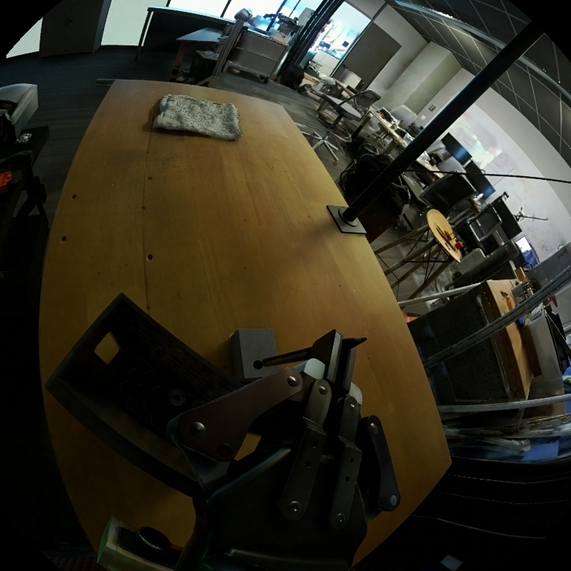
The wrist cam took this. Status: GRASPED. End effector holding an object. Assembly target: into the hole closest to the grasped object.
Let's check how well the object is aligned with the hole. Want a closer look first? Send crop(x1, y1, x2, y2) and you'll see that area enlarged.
crop(220, 320, 320, 420)
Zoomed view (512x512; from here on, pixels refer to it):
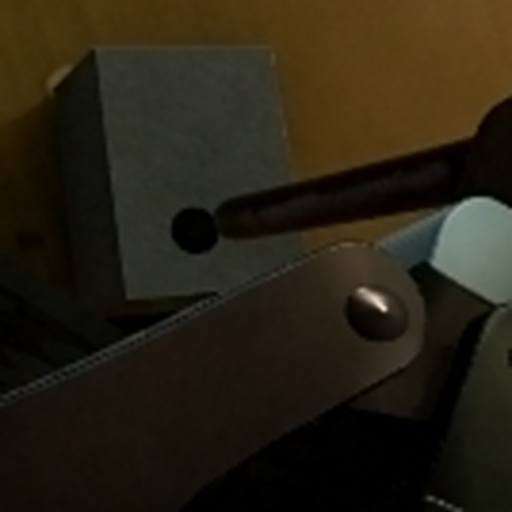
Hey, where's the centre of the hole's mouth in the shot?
[195, 230]
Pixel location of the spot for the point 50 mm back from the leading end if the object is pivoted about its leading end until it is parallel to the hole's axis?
[354, 157]
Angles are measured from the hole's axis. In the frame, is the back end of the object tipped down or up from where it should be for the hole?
down
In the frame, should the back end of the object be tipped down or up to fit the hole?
up
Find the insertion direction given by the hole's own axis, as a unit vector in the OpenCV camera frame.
[-0.46, 0.46, 0.76]
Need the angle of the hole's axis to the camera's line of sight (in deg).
24°
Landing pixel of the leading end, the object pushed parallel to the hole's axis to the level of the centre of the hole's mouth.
[181, 244]
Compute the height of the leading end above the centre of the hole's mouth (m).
0.0272 m
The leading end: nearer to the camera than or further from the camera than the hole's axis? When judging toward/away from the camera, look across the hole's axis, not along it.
Nearer
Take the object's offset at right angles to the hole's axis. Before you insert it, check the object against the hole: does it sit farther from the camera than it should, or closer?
Closer
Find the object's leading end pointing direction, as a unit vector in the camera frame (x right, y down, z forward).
[-0.48, 0.35, 0.81]
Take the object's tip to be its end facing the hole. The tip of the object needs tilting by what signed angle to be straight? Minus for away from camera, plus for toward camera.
+2°
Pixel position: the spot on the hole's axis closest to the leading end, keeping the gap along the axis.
[246, 204]
